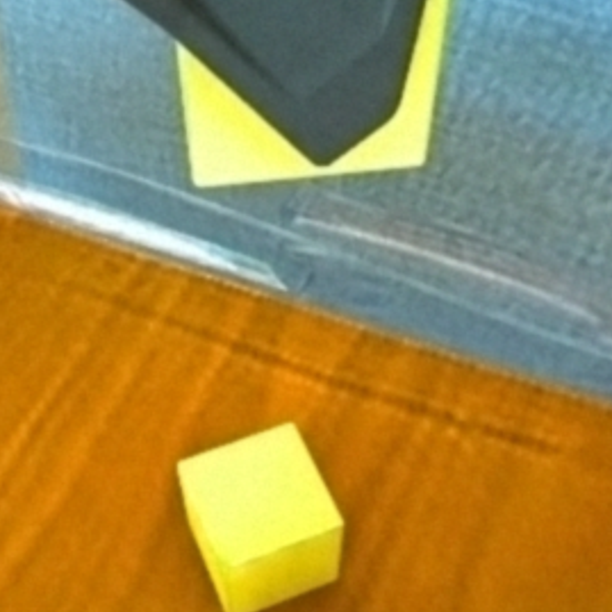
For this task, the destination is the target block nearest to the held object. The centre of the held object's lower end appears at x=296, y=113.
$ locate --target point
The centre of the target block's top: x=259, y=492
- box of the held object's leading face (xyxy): [177, 45, 429, 191]
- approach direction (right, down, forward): [0.01, 0.49, 0.87]
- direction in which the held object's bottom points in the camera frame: [0.01, 0.55, 0.83]
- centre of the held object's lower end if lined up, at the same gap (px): x=238, y=153
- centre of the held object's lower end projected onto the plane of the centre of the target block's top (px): x=294, y=460
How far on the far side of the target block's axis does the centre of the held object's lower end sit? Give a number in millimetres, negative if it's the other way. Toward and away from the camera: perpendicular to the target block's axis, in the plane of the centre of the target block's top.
8
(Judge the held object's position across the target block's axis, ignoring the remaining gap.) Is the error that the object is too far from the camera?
Yes
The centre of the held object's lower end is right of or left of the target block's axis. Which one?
right
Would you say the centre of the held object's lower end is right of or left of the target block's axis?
right
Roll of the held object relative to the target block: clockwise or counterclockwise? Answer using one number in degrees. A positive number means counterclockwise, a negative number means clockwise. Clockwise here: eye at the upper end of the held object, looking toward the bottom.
-15
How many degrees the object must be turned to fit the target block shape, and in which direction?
15° counterclockwise
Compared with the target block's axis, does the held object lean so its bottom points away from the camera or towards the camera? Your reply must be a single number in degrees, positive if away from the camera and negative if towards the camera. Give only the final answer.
-4
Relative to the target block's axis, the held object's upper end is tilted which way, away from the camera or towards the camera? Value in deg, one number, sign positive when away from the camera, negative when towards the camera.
4
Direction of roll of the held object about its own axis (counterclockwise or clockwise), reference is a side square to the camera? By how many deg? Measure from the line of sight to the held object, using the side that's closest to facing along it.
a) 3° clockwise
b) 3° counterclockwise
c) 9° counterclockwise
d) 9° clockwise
c
